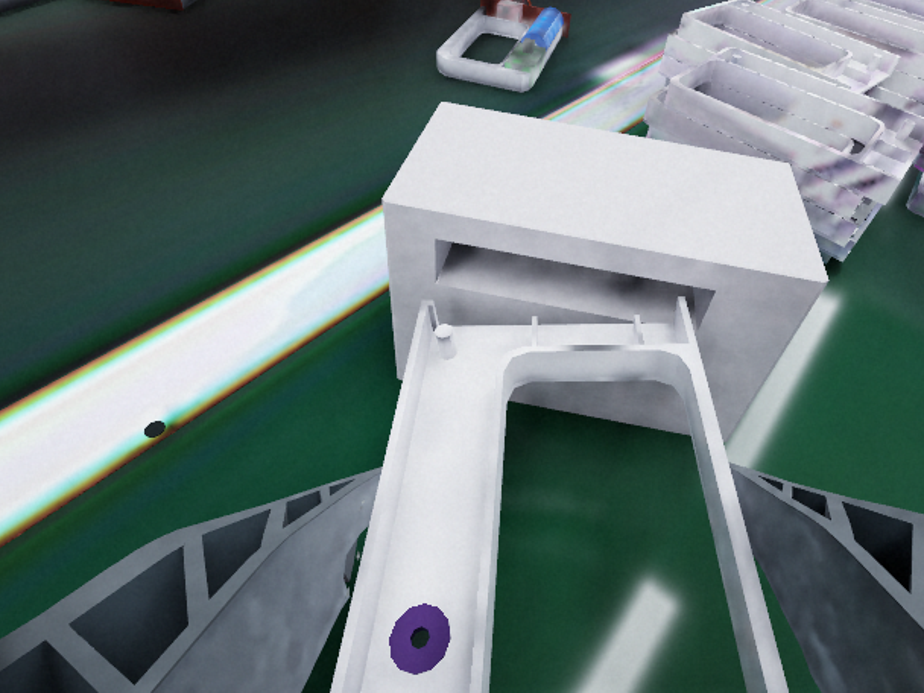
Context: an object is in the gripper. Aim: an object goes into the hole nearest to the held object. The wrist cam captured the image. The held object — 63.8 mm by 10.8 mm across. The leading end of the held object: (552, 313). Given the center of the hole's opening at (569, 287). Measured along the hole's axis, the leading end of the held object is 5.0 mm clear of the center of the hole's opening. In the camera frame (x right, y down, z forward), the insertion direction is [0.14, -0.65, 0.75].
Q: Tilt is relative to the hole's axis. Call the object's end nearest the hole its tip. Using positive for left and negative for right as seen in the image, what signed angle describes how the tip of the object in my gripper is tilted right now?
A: 8°
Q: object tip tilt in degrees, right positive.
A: -8
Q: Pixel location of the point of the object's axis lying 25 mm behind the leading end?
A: (554, 397)
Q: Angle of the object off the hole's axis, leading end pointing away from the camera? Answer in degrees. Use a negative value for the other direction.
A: 1
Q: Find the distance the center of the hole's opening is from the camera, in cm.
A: 14.3 cm
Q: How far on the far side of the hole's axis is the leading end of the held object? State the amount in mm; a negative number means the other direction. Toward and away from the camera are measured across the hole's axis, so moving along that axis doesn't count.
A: 5
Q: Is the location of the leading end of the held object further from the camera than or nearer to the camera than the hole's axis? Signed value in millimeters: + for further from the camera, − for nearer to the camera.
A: 5
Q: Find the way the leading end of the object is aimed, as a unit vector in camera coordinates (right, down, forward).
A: [0.00, -0.65, 0.76]
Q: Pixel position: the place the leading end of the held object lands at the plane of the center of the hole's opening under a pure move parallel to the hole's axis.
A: (555, 299)
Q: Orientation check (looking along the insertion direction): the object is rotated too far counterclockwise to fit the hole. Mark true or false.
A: True
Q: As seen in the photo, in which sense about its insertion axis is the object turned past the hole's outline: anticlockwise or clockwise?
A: anticlockwise
